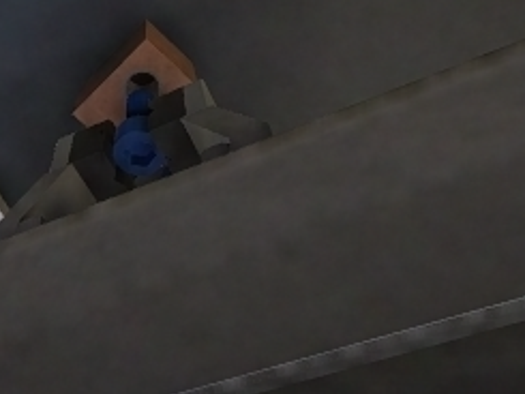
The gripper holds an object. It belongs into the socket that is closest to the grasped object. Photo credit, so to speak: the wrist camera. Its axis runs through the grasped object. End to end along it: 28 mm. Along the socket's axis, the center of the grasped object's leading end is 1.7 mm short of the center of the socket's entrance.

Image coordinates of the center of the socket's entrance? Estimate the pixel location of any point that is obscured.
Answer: (141, 88)

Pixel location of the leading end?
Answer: (141, 101)

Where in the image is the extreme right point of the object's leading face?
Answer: (155, 102)

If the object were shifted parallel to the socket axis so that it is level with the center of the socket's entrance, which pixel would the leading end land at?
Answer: (141, 99)

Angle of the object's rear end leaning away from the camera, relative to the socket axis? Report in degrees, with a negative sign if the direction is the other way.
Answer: +6

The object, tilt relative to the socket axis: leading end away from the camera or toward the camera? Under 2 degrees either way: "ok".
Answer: toward

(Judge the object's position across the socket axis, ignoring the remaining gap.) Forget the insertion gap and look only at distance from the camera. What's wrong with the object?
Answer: Too far from the camera.

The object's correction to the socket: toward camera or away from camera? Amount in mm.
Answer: Toward camera, 3.3 mm.

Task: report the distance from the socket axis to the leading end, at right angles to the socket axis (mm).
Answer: 3.3
